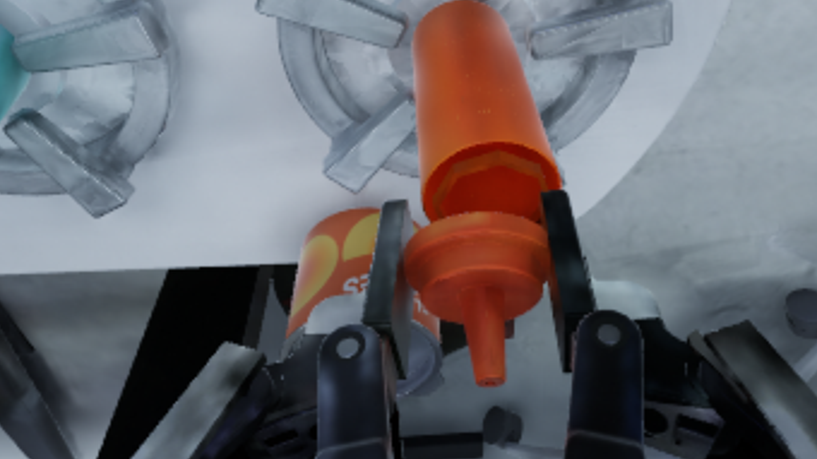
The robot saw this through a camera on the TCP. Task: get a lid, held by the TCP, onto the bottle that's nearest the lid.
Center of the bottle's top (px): (493, 207)
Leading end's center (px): (478, 251)
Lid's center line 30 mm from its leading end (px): (486, 382)
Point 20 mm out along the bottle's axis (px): (505, 271)
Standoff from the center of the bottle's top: 8.7 mm
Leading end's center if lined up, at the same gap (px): (498, 233)
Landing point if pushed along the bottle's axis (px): (474, 225)
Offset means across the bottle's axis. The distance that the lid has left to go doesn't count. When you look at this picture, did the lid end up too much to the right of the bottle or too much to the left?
left
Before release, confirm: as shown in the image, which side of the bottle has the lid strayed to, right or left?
Left
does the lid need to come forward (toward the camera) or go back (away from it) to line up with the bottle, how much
forward, 5.1 mm
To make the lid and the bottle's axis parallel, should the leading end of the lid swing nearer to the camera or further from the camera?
Further
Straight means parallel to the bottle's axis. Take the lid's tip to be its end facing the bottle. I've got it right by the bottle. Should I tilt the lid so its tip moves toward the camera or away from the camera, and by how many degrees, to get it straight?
Tip away from the camera, 13°
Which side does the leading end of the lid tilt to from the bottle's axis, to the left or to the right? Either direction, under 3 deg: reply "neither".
Right
